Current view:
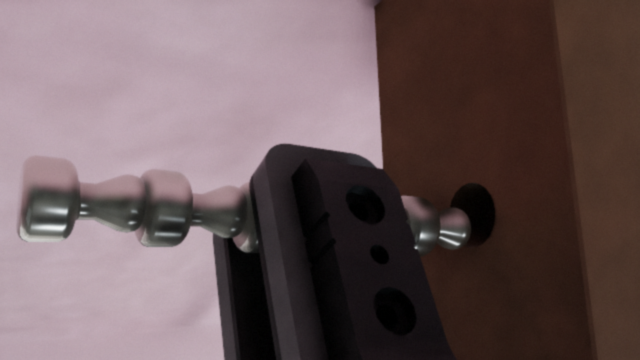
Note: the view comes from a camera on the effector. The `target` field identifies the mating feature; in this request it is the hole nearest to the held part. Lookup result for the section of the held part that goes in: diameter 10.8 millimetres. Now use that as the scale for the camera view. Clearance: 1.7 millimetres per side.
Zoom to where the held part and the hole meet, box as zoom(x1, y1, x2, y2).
zoom(370, 120, 560, 310)
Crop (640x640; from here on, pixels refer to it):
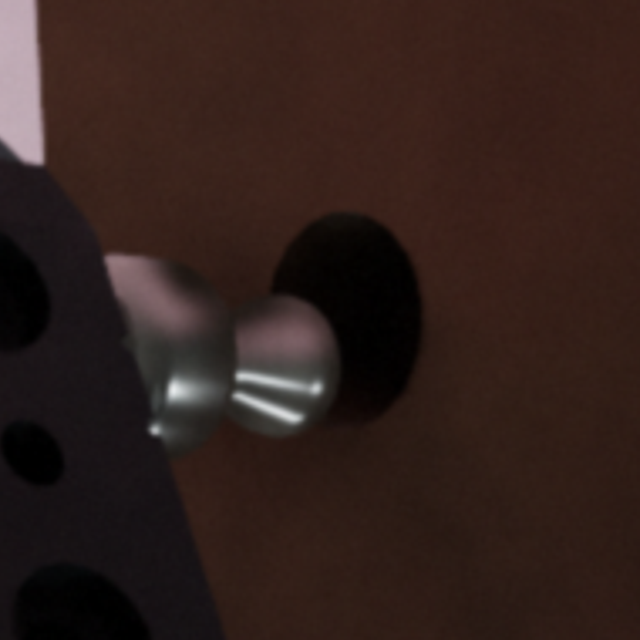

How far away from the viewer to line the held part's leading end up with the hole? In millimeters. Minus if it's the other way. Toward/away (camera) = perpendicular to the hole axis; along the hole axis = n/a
1.9
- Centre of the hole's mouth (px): [340, 320]
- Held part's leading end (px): [301, 366]
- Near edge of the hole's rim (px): [422, 323]
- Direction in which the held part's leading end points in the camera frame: [0.86, 0.08, 0.50]
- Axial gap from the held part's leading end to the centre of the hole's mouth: 4.9 mm
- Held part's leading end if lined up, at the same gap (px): [282, 317]
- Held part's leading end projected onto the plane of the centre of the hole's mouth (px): [360, 368]
